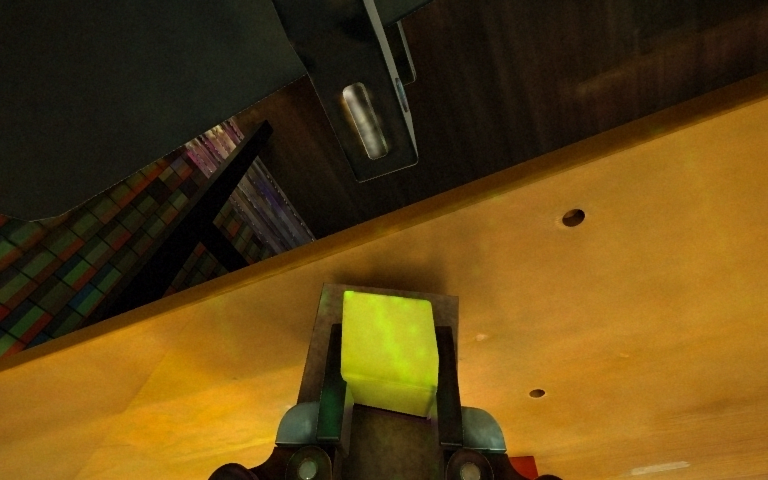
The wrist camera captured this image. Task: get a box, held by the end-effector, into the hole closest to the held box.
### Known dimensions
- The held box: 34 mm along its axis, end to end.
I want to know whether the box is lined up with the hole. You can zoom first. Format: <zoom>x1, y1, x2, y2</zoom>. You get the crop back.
<zoom>300, 250, 490, 440</zoom>
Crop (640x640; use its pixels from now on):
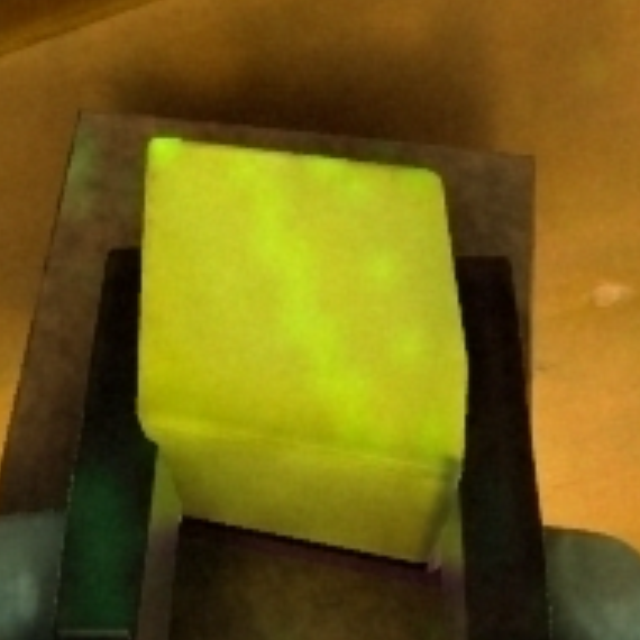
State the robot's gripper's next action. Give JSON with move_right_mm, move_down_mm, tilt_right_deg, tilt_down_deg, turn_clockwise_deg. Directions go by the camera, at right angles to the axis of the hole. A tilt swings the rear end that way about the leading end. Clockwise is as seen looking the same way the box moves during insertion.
{"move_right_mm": 0.6, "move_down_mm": -0.3, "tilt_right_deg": 1, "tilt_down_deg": 4, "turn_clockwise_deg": 0}
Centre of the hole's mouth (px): (302, 408)
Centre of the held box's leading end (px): (296, 408)
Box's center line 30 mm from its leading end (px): (293, 309)
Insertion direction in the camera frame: [0.01, 0.53, 0.85]
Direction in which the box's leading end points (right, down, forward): [0.02, 0.59, 0.81]
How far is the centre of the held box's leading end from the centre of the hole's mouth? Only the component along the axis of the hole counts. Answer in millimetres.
Unclear when looking along the axis: probably 0 to 12 mm. A side view would settle it.
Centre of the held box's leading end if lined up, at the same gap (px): (302, 406)
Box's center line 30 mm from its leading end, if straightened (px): (297, 331)
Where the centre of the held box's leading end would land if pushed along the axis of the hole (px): (296, 411)
